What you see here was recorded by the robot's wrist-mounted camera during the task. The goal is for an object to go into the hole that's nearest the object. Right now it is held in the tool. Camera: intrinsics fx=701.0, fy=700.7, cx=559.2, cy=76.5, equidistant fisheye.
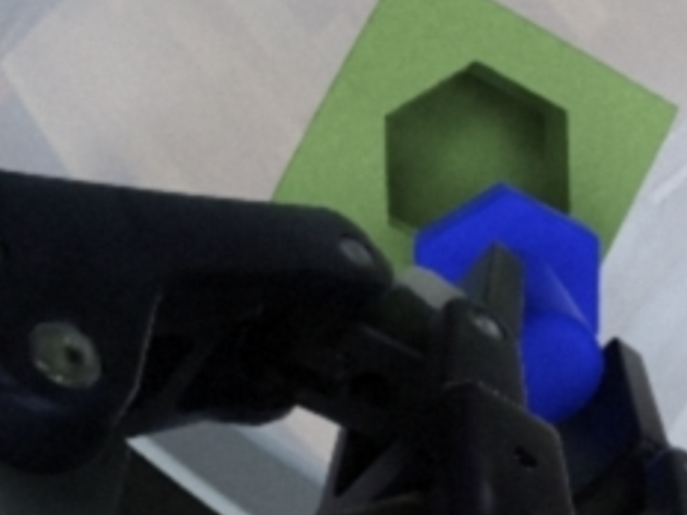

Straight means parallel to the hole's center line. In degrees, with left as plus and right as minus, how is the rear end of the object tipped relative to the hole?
+2°

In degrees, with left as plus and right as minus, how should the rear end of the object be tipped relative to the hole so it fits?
-2°

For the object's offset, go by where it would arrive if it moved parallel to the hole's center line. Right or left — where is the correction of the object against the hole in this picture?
Left

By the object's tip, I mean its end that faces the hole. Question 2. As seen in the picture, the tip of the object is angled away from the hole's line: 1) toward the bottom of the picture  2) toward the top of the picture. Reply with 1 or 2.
2

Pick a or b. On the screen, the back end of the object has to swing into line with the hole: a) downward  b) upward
b

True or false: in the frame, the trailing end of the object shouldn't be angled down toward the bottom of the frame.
True

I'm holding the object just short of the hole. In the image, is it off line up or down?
down

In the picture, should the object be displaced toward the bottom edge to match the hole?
No

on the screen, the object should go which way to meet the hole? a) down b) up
b
